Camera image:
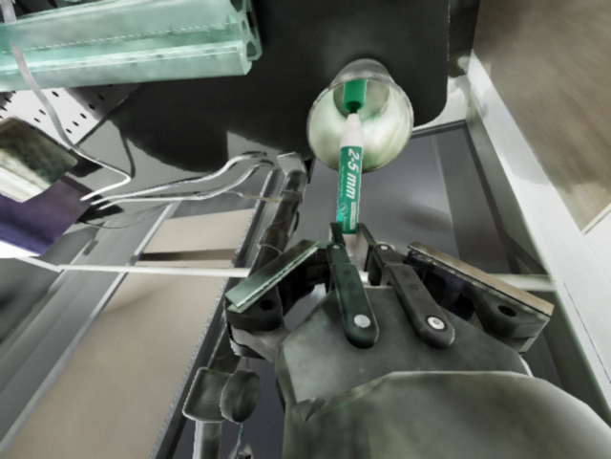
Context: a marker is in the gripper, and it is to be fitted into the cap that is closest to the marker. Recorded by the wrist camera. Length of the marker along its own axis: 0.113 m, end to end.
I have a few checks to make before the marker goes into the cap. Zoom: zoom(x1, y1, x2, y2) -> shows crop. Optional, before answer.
zoom(300, 50, 400, 150)
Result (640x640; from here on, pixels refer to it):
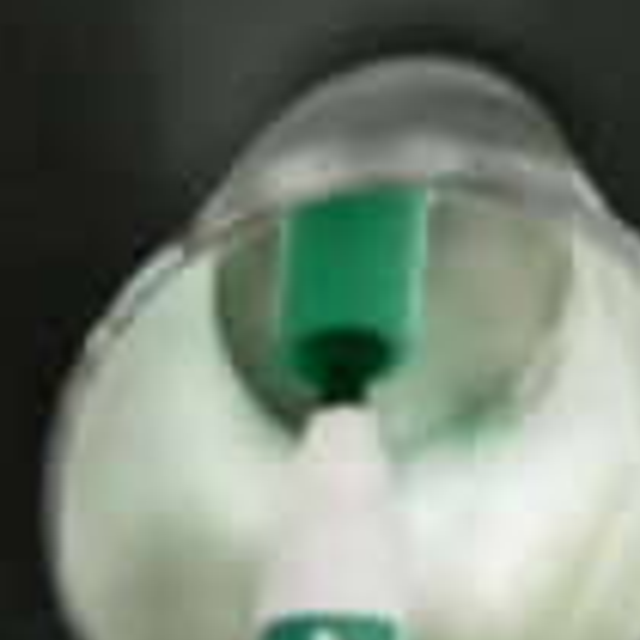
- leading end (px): (340, 360)
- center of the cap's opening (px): (341, 356)
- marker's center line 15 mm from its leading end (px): (331, 494)
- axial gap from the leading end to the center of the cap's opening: 3 mm
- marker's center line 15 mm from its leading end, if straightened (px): (331, 488)
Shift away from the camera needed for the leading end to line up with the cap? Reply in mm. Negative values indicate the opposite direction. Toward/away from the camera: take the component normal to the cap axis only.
4
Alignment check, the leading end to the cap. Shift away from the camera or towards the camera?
away
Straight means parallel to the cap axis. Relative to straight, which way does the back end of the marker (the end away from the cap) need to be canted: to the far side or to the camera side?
Camera side
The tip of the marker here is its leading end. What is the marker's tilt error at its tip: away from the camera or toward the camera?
The tip is off by 7° toward the camera.
